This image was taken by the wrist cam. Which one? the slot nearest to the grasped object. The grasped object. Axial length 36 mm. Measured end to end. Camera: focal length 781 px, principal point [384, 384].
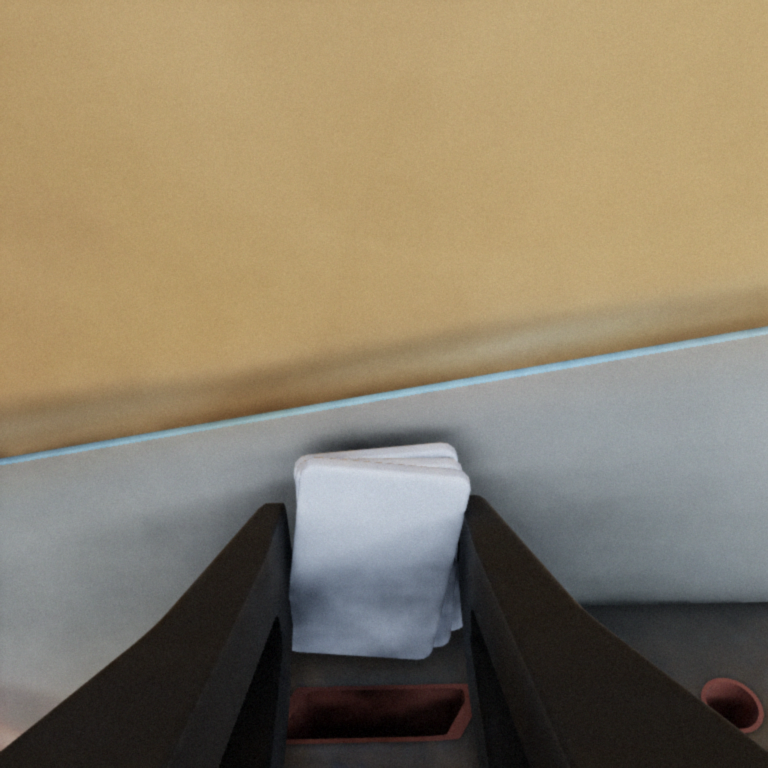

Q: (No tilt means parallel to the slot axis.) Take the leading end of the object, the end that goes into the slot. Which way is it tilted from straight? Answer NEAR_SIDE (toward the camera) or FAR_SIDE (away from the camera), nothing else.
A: NEAR_SIDE
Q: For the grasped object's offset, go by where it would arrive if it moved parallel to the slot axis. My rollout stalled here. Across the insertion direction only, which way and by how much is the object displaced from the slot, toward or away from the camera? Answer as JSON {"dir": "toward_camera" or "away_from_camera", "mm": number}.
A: {"dir": "away_from_camera", "mm": 5.9}
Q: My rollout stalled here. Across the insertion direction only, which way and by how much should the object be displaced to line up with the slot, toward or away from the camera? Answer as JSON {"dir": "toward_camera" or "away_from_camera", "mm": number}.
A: {"dir": "toward_camera", "mm": 5.9}
